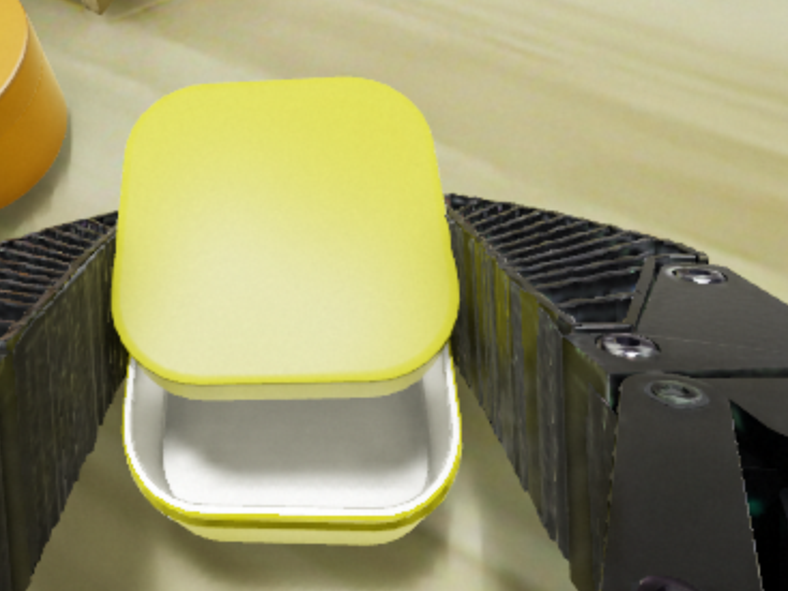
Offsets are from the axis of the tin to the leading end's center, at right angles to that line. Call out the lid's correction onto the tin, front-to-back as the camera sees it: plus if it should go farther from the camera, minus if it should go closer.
-17.3 mm
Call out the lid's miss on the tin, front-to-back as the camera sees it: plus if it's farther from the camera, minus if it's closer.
+17.3 mm
